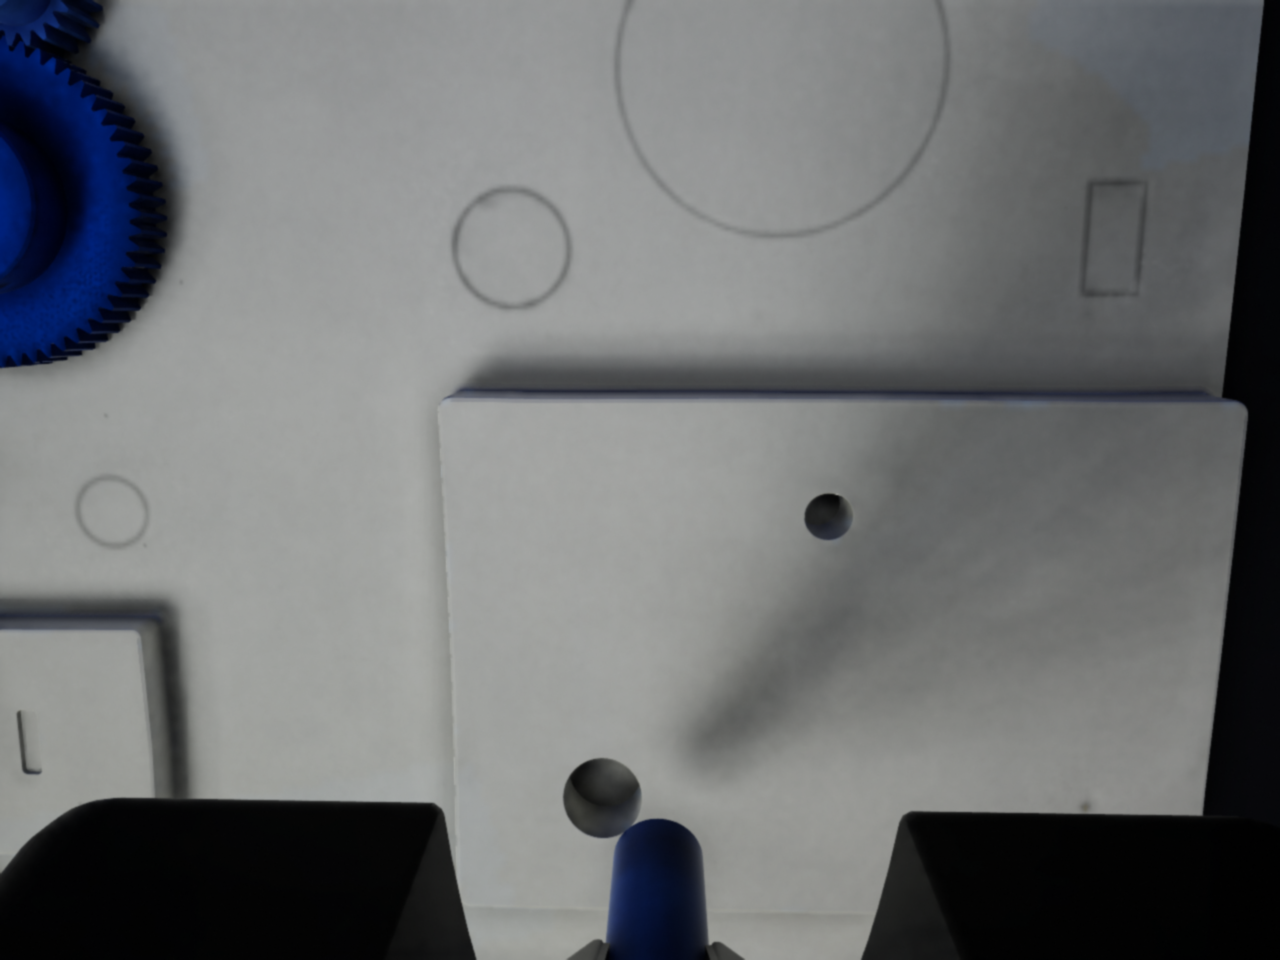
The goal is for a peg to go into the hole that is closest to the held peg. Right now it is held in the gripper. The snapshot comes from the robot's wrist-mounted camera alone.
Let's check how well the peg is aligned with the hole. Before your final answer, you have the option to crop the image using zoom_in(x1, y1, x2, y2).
zoom_in(520, 670, 810, 960)
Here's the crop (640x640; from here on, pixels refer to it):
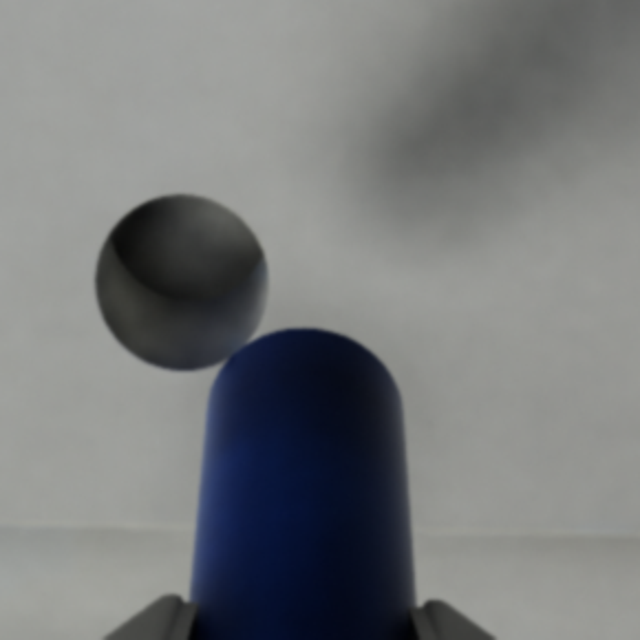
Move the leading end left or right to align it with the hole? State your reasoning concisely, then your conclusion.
Leading end at [305, 413], hole at [179, 283]
Gap along the axis ≈ 21.1 mm
Pushed straight in, it lands at [307, 286]
Its miss has a component of 127.8 px right
Scale that way ≈ 10.96 px/mm
Offset = 127.8 / 10.96 = 11.7 mm
Final answer: left
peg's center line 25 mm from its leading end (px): [303, 606]
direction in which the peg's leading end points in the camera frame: [0.02, -0.16, 0.99]
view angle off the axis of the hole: 28 degrees
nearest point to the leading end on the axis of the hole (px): [162, 409]
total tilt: 0 degrees
